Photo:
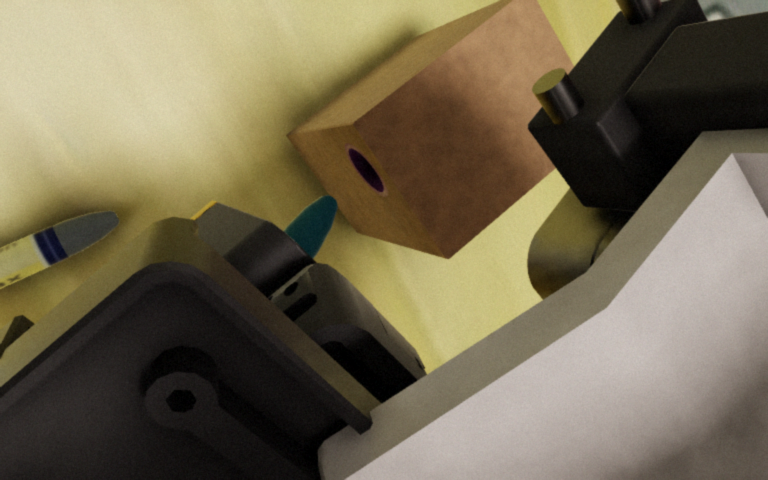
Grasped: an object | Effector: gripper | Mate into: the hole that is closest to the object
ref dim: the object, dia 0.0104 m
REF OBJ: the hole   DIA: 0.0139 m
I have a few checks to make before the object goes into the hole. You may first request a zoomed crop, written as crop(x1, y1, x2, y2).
crop(260, 100, 430, 270)
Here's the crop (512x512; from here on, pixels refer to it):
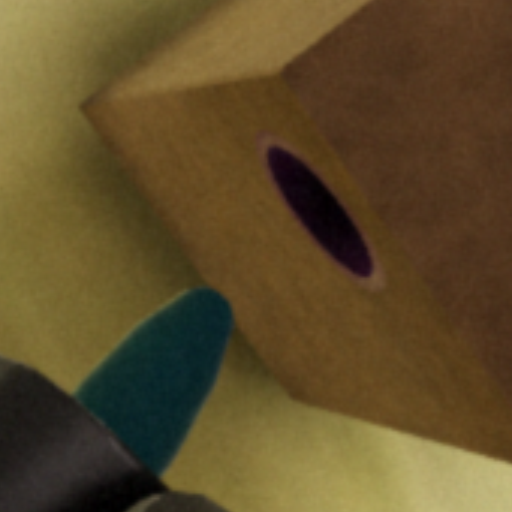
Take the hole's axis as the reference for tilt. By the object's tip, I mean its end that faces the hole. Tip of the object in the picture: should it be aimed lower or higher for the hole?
lower
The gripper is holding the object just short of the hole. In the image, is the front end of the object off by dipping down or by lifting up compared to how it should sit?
up
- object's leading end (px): (215, 299)
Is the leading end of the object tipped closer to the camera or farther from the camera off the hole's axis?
farther
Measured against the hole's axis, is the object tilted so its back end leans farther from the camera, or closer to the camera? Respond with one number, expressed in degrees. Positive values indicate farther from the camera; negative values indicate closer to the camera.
-13
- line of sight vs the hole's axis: 75°
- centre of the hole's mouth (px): (319, 212)
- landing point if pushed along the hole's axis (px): (322, 215)
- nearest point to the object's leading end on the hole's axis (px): (213, 296)
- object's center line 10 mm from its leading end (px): (149, 389)
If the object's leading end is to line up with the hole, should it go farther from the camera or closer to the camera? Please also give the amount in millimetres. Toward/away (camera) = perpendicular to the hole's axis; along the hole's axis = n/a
0.1 mm farther
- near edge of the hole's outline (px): (336, 198)
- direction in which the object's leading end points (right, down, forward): [0.52, -0.77, 0.38]
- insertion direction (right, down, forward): [0.75, -0.62, 0.21]
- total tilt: 19°
